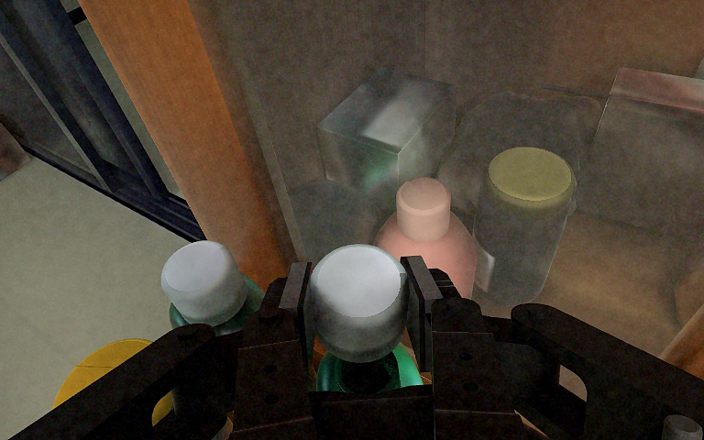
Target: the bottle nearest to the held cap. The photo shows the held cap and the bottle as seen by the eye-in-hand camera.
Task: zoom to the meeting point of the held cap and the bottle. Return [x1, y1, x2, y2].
[270, 250, 460, 440]
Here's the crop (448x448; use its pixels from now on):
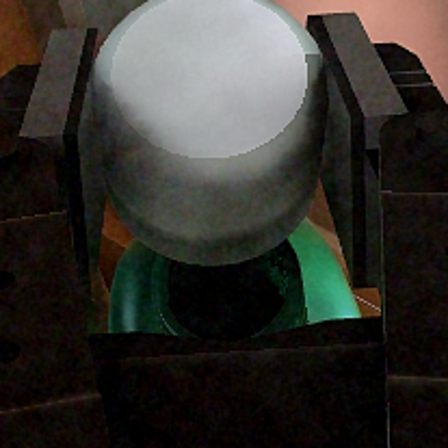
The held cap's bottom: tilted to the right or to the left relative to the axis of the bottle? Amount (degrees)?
Left, 4.7°
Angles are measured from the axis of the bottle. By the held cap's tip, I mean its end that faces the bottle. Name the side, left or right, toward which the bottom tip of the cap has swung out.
left
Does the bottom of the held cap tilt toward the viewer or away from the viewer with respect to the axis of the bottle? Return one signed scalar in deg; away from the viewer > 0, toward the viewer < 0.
2.3
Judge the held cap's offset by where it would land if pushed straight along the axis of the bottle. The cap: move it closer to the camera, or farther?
Closer
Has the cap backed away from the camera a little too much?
Yes
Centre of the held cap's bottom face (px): (211, 162)
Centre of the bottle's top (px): (225, 280)
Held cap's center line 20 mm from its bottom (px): (209, 87)
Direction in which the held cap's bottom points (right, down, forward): [0.03, 0.65, 0.76]
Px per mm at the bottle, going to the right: 6.9
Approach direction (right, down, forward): [0.11, 0.67, 0.74]
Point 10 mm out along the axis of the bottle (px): (219, 249)
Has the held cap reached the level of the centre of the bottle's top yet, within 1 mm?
No
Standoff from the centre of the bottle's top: 12.5 mm
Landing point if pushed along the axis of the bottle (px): (219, 203)
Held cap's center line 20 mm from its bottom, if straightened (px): (196, 84)
